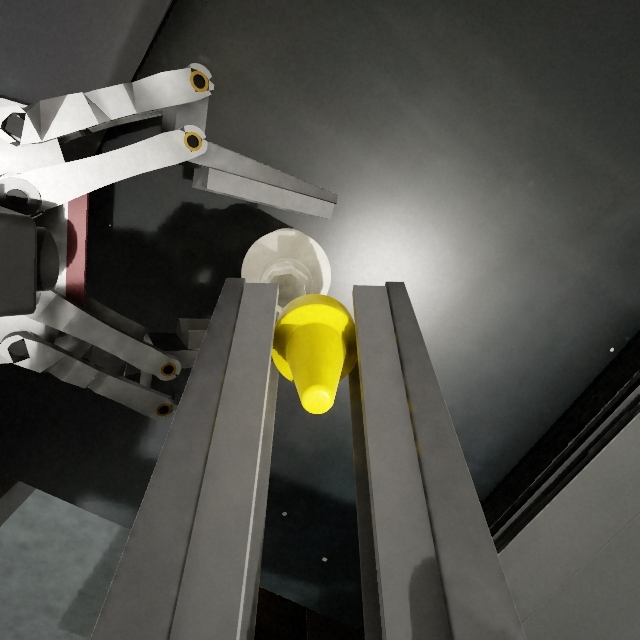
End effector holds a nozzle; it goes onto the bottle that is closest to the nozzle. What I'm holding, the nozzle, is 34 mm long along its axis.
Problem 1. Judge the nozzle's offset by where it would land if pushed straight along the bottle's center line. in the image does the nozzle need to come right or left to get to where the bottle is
left
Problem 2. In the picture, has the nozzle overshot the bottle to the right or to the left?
It has overshot to the right.
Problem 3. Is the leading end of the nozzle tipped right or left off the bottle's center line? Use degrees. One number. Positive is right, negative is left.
4
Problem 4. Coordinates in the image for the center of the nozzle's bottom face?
(314, 331)
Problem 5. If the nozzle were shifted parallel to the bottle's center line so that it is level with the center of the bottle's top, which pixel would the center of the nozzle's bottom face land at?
(310, 312)
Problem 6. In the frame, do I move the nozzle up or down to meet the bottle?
up
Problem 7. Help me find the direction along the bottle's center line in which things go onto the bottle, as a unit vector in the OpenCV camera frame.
[-0.09, -0.27, 0.96]
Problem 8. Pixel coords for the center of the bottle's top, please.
(285, 293)
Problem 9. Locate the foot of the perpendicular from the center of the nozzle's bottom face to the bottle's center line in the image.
(285, 309)
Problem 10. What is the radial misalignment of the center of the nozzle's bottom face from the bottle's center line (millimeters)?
9.4
